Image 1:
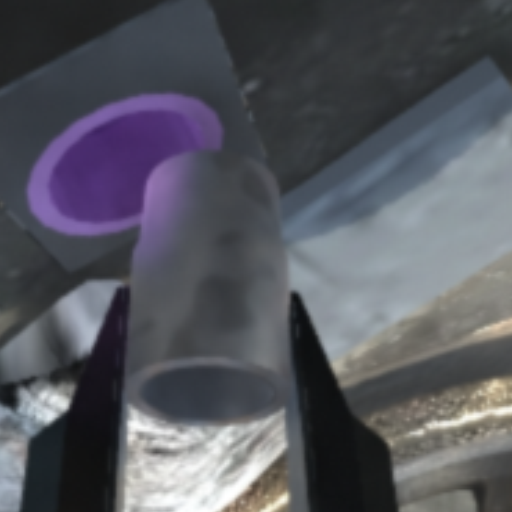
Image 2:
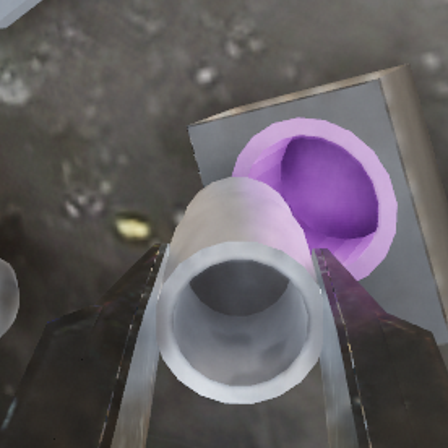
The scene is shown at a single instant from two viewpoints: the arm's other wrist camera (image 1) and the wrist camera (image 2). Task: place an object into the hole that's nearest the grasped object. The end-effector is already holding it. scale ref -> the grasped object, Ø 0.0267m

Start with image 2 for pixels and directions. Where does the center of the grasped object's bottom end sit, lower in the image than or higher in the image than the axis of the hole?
Lower
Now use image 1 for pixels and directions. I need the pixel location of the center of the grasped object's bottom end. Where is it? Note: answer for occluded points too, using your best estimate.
(212, 191)
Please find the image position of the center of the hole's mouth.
(128, 169)
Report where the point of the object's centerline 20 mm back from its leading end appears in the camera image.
(210, 286)
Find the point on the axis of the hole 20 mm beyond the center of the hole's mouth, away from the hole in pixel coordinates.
(170, 252)
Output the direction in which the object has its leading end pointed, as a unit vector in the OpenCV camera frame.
[-0.01, -0.85, 0.52]
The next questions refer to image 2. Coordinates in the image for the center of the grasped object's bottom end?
(238, 231)
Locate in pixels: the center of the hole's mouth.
(308, 204)
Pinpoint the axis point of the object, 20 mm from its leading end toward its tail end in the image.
(239, 270)
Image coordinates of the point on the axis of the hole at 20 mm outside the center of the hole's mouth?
(275, 233)
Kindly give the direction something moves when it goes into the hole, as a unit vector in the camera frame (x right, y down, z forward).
[0.44, -0.12, 0.89]
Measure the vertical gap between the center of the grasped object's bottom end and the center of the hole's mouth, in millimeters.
13.0
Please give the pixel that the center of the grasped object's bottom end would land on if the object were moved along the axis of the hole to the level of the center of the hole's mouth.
(262, 213)
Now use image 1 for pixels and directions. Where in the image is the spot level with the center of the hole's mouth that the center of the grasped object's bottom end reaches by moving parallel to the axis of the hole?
(184, 139)
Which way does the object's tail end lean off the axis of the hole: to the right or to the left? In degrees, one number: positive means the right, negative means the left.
-24
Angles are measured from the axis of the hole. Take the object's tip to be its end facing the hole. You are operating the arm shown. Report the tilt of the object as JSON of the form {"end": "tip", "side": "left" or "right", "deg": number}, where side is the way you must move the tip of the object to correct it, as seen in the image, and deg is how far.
{"end": "tip", "side": "left", "deg": 24}
